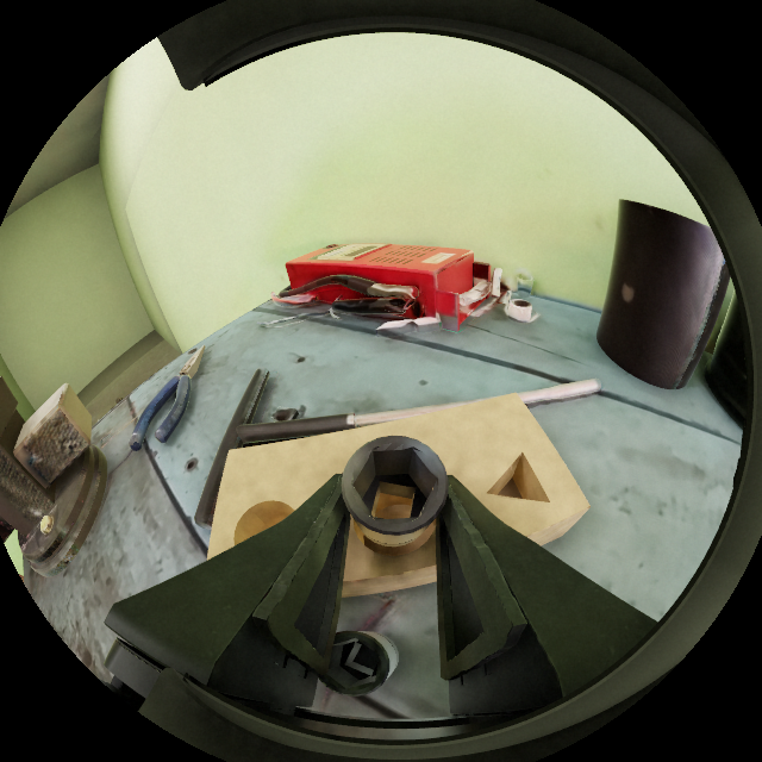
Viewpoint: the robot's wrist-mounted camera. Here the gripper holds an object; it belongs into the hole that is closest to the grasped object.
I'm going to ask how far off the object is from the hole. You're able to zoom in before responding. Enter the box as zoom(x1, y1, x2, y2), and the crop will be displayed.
zoom(320, 420, 500, 600)
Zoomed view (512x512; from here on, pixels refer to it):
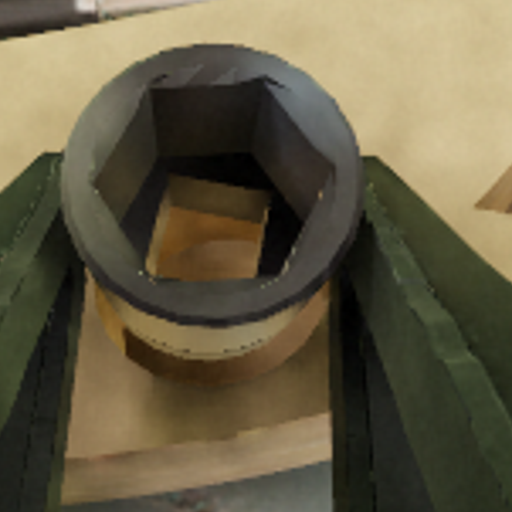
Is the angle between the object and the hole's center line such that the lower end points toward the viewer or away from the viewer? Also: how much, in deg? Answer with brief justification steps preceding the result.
If it were straight, the object would be seen about 25° from end-on
It's seen about 12° from end-on
Its back end leans 25 - 12 = 13° toward the viewer, so its lower end points away from the viewer
Final answer: 13° away
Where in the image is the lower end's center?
(206, 258)
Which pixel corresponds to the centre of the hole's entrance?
(211, 274)
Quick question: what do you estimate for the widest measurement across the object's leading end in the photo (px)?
212
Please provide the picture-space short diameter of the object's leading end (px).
199
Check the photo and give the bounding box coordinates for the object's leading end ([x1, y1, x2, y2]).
[100, 161, 311, 361]
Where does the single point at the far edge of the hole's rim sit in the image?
(187, 178)
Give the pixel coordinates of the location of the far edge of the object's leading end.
(185, 163)
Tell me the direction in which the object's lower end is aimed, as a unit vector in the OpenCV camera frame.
[0.02, 0.62, 0.79]
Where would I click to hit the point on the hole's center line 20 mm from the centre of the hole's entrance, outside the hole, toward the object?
(195, 210)
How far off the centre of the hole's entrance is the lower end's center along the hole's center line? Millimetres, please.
6.3 mm
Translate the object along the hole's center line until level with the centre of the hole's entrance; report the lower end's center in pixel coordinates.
(211, 276)
